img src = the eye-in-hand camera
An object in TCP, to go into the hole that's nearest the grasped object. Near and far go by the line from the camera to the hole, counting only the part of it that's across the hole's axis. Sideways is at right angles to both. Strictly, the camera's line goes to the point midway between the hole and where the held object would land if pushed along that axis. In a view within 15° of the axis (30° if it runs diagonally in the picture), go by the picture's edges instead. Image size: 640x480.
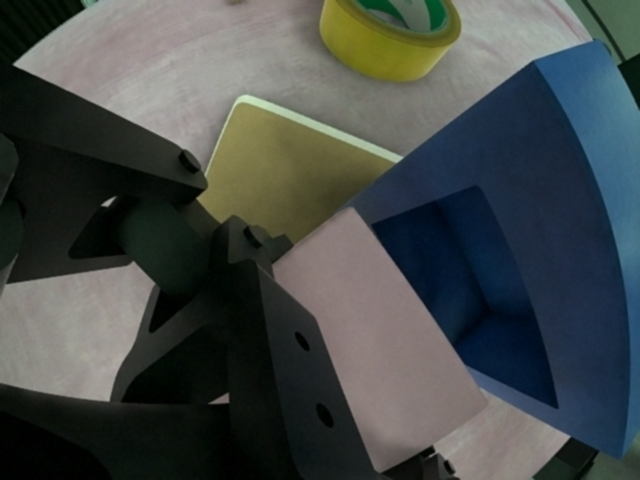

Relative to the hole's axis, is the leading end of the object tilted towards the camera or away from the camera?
Towards

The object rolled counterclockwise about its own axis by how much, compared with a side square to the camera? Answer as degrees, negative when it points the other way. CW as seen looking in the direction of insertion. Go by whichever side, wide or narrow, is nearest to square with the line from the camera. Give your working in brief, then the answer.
Across its leading end, its midline runs from (342, 209) to (450, 357)
Square to the camera, that would run from (344, 215) to (460, 369)
So it's rolled about 21° clockwise
So: -21

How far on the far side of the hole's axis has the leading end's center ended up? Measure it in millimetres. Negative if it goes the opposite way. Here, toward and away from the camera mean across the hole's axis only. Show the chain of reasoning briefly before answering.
Leading end at (403, 291), hole at (457, 305)
Gap along the axis ≈ 11.1 mm
Pushed straight in, it lands at (427, 273)
Its miss has a component of 3.9 px away from the camera
Scale that way ≈ 1.17 px/mm
Offset = 3.9 / 1.17 = 3.3 mm
So: 3.3
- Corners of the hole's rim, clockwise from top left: (370, 223), (478, 183), (559, 410), (444, 353)
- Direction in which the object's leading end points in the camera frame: [0.79, -0.61, -0.06]
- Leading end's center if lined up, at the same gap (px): (433, 325)
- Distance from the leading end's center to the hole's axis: 15.8 mm
